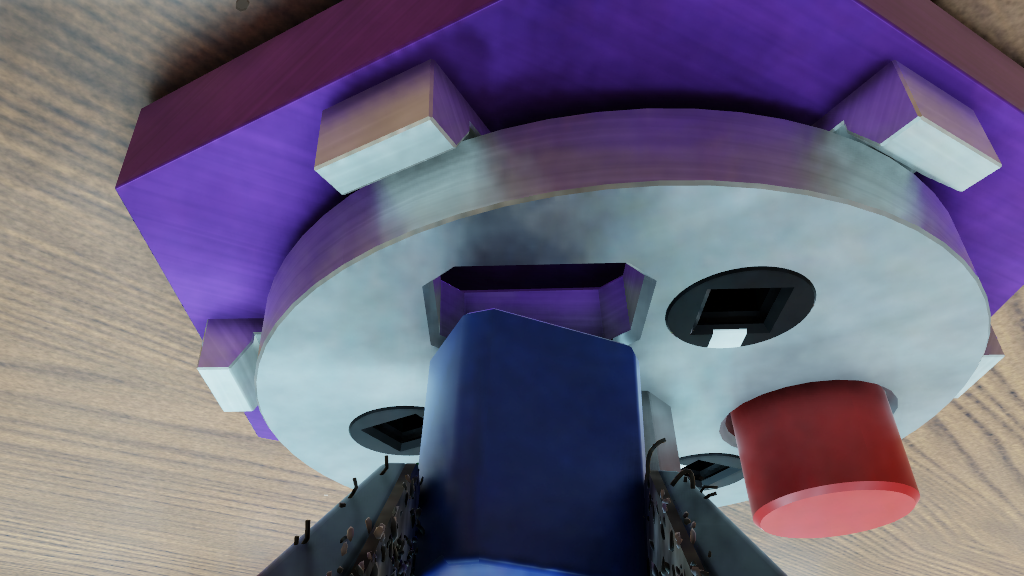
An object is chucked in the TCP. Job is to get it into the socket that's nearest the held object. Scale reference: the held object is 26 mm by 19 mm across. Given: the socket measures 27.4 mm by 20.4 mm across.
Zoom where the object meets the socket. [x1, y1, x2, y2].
[320, 106, 790, 576]
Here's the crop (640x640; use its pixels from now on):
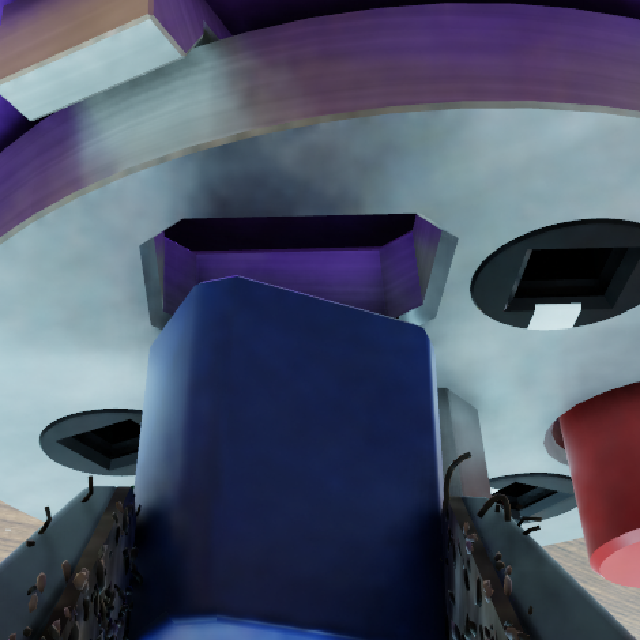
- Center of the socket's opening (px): (296, 284)
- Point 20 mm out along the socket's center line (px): (308, 475)

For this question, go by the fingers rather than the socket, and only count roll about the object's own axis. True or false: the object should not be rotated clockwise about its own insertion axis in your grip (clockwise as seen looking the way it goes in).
True

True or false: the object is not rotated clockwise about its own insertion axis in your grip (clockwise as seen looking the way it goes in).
False

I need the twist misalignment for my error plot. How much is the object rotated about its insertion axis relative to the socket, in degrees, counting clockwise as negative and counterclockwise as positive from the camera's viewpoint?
-23°

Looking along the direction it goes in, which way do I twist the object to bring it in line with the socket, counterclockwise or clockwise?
Twist it 23° counterclockwise.

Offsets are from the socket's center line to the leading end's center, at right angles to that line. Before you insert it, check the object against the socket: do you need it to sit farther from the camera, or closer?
Closer

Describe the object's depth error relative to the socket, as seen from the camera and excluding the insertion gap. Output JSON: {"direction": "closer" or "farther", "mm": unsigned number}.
{"direction": "farther", "mm": 6.6}

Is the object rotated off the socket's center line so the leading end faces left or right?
Right

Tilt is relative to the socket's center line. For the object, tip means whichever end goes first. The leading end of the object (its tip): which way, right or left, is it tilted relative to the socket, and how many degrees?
Right, 4°
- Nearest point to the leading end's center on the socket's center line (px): (297, 305)
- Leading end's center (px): (291, 339)
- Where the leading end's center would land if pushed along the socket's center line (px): (290, 318)
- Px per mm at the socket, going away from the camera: 5.4
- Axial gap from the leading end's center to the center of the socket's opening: 2.5 mm
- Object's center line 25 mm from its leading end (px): (285, 583)
